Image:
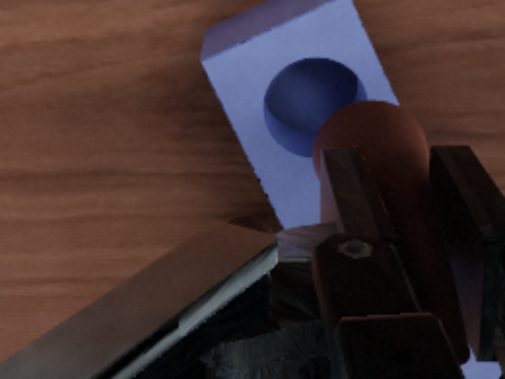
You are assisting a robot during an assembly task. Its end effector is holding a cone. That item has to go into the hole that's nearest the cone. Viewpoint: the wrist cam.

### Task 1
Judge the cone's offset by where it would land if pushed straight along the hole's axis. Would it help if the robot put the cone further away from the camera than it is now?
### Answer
No

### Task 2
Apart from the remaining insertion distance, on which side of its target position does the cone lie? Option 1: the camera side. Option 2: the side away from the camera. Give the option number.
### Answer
2

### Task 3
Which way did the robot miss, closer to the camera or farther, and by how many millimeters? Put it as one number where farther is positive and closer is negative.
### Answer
+4 mm

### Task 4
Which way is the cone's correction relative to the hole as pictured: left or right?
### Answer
Left

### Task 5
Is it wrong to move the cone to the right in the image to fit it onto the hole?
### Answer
Yes

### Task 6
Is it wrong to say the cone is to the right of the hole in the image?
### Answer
No
